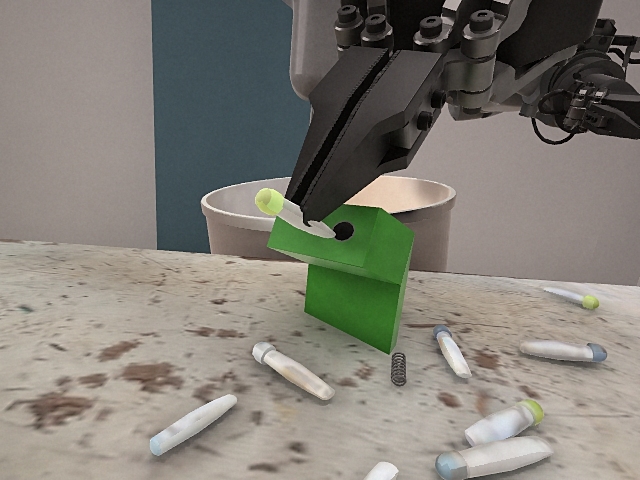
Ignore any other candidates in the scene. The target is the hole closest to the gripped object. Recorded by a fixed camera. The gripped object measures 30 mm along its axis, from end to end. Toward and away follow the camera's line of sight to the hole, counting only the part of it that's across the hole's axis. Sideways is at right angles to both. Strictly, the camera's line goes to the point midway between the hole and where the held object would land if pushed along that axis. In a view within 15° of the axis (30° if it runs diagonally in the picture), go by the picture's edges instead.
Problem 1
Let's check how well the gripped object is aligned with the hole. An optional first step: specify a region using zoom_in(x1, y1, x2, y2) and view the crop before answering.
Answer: zoom_in(250, 180, 380, 310)
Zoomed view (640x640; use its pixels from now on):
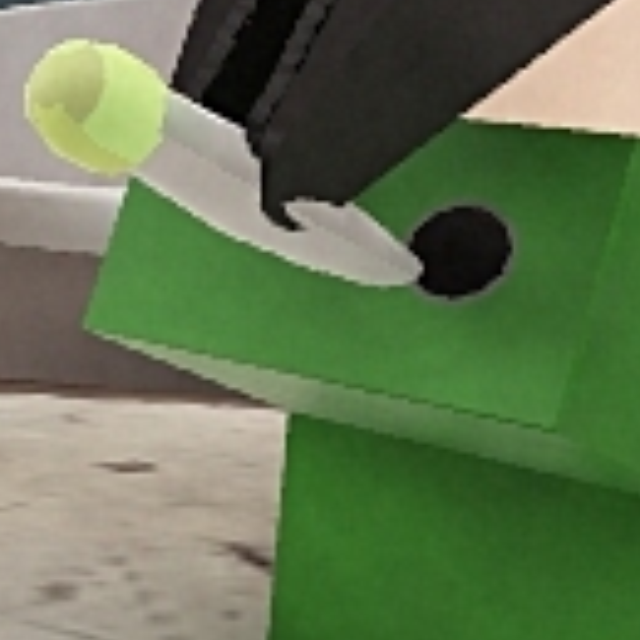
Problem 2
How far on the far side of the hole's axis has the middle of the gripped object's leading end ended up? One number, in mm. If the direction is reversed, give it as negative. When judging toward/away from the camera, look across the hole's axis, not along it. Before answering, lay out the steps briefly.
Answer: Leading end at (388, 270), hole at (457, 251)
Gap along the axis ≈ 3.7 mm
Pushed straight in, it lands at (424, 289)
Its miss has a component of 11.3 px away from the camera
Scale that way ≈ 13.14 px/mm
Offset = 11.3 / 13.14 = 0.9 mm
=> 0.9
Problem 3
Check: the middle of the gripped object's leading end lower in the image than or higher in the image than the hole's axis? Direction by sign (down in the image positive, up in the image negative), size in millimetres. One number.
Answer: 2.9
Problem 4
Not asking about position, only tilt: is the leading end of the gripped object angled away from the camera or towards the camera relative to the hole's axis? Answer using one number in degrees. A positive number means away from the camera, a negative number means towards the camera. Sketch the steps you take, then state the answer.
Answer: If it were straight, the gripped object would be seen about 40° from end-on
It's seen about 36° from end-on
Its rear end leans 40 - 36 = 4° towards the camera, so its leading end points away from the camera
=> 4
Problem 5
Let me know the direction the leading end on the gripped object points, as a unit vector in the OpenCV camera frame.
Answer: [0.52, 0.28, 0.80]
